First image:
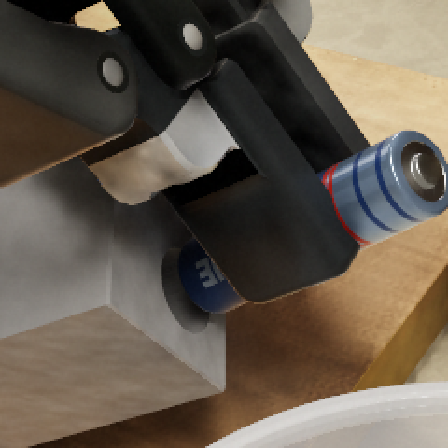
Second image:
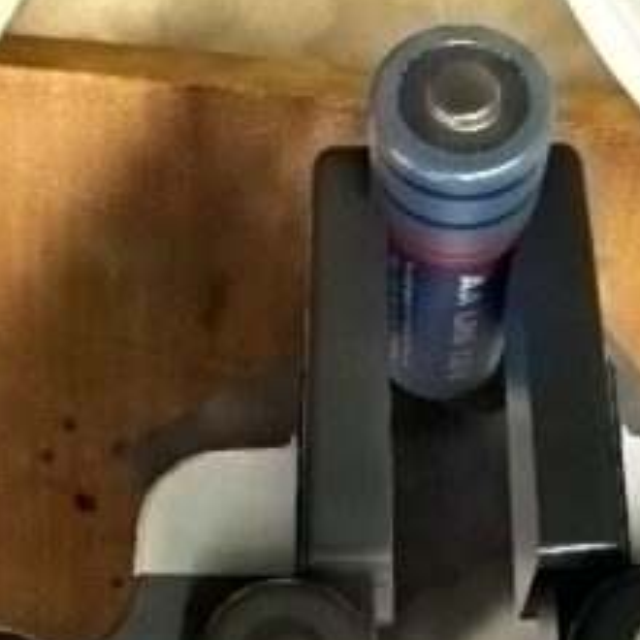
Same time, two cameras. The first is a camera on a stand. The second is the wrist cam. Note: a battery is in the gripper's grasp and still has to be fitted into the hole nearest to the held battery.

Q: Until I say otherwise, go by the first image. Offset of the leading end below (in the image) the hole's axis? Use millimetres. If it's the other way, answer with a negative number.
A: -1.3

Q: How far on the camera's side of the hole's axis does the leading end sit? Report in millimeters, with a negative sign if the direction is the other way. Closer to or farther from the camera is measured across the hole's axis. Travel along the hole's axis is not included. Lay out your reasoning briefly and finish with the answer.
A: The first image: leading end at (207,275), hole at (185,290)
The second image: leading end at (439,341), hole at (482,354)
Let g be the gap along the axis, d the offset away from the first image's camera, and s the offset downward in the first image
s ≈ -1.3 mm
In the first image it looks 4.2 mm out along the axis: 0.88 g + 0.48 d = 4.2
In the second image it looks -4.2 mm across the axis (right is positive): -0.8 d + 0.61 s = -4.2
Solving: g = 2.4 mm, d = 4.3 mm
=> -4.3

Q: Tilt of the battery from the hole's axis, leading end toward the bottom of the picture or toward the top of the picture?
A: Down

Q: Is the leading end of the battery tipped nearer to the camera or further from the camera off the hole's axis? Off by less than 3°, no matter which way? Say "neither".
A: Further
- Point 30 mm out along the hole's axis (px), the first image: (343,239)
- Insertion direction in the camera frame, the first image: [-0.83, 0.27, 0.49]
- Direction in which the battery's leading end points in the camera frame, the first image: [-0.63, 0.31, 0.71]
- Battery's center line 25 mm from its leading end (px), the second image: (449,241)
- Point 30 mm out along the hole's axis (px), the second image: (435,179)
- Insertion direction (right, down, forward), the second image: [0.21, 0.62, 0.75]
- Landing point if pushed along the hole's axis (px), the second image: (443,352)
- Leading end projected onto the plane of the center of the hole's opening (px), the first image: (195,279)
